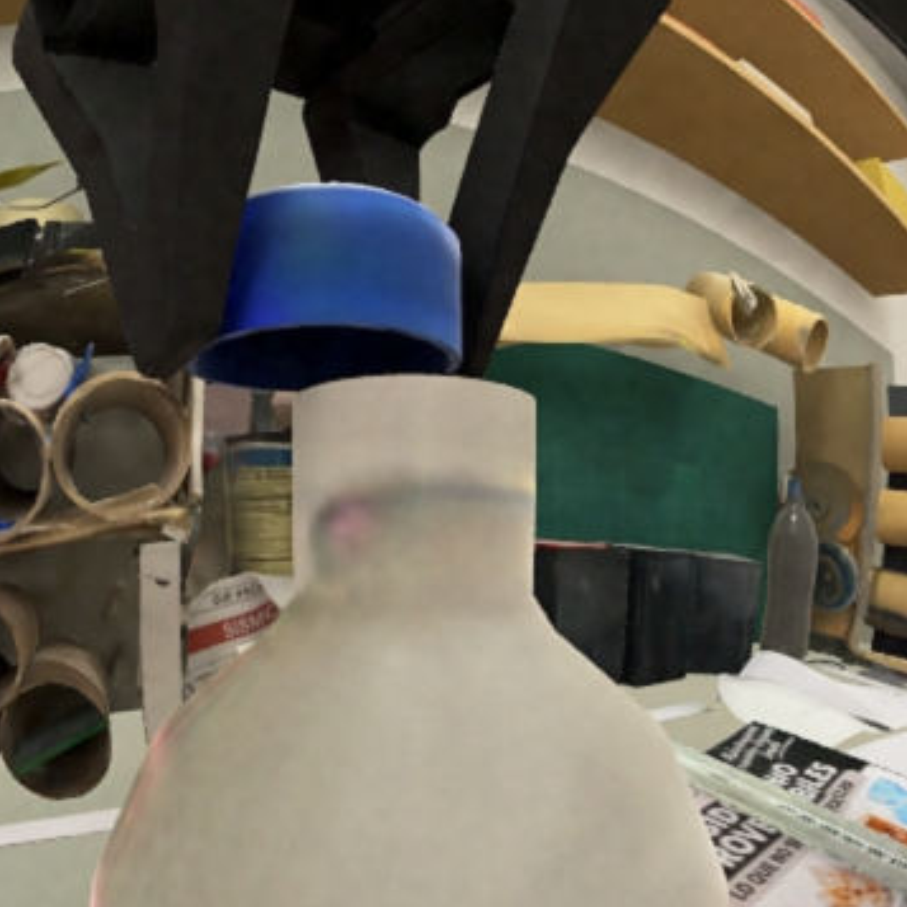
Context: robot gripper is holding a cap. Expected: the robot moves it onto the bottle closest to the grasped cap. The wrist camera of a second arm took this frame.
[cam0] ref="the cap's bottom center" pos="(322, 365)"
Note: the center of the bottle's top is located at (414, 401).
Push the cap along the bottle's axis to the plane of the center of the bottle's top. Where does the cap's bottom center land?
(321, 405)
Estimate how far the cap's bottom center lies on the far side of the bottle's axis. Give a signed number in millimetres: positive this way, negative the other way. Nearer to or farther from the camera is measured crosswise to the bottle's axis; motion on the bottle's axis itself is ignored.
1.9
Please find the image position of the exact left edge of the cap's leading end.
(188, 373)
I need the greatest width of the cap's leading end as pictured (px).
276 px
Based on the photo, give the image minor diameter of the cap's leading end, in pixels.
72 px
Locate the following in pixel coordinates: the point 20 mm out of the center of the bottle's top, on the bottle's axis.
(413, 227)
